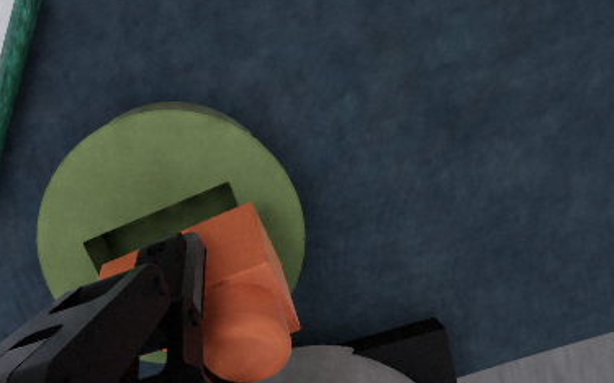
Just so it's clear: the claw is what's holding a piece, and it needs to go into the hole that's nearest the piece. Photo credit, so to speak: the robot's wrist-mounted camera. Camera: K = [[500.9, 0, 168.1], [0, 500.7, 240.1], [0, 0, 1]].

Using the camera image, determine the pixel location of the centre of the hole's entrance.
(169, 248)

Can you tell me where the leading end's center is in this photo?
(190, 263)

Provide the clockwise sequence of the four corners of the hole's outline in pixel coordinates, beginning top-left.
(81, 242), (228, 180), (258, 253), (116, 309)

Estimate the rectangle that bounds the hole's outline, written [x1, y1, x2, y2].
[81, 180, 258, 309]

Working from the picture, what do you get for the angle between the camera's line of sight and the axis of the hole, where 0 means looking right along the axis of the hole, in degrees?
20

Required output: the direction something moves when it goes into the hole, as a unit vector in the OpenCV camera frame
[0.03, -0.32, 0.95]

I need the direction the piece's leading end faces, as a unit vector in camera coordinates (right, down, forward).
[0.01, -0.55, 0.84]

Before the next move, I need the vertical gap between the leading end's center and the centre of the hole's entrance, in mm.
14.2

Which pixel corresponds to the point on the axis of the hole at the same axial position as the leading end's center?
(168, 260)

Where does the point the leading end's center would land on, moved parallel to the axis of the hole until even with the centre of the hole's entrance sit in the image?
(190, 251)

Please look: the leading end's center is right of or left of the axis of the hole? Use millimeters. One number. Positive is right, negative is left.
8.6

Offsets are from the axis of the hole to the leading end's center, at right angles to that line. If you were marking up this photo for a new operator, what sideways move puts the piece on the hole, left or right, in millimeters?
Left, 8.6 mm

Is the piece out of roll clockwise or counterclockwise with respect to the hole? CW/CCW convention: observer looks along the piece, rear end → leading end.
Counterclockwise

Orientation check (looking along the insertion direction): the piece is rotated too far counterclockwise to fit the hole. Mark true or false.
True

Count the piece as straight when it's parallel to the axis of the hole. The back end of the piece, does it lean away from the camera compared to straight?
Yes

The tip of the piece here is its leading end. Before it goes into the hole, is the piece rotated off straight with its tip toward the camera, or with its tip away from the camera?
It's rotated with its tip toward the camera.

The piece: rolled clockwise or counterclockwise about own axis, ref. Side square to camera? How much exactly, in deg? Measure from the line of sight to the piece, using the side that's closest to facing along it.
24 degrees counterclockwise

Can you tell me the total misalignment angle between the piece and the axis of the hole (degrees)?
14
